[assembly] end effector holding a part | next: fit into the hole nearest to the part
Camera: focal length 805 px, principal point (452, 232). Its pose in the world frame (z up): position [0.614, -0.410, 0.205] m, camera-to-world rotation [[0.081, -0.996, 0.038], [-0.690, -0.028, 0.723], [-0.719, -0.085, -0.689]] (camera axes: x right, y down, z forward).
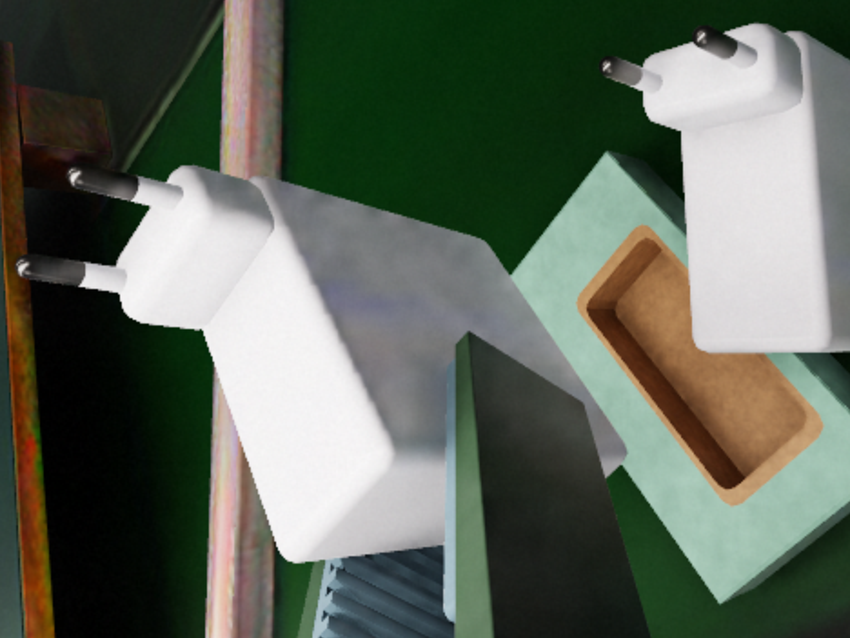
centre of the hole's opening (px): (684, 356)
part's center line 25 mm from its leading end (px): (433, 366)
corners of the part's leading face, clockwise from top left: (488, 239), (636, 453), (548, 533), (423, 315)
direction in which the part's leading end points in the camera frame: [0.67, 0.19, 0.71]
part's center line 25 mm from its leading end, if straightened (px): (427, 380)
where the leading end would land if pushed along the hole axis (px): (665, 367)
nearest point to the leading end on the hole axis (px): (535, 363)
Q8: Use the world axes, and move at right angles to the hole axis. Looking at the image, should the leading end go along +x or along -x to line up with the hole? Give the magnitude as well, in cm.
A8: +x, 0.33 cm
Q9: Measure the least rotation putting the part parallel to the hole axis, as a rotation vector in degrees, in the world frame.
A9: [-3, -6, 0]
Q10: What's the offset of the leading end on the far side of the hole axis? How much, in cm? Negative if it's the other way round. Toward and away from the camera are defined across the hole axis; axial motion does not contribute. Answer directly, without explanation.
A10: +0.56
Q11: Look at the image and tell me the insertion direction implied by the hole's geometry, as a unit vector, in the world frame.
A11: [0.00, 0.00, -1.00]
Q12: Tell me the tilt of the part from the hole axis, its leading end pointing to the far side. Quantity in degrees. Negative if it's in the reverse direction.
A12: +4
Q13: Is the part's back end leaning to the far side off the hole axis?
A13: no
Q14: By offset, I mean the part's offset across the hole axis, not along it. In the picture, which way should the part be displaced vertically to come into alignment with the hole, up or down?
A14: Up
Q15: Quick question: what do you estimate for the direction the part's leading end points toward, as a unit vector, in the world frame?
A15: [-0.11, 0.05, -0.99]
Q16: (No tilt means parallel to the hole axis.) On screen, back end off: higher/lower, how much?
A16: Higher, 6°
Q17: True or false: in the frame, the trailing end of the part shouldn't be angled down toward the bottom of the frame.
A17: False
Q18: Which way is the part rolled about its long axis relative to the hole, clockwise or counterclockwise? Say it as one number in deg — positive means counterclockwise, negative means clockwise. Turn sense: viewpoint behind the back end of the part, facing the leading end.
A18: 0
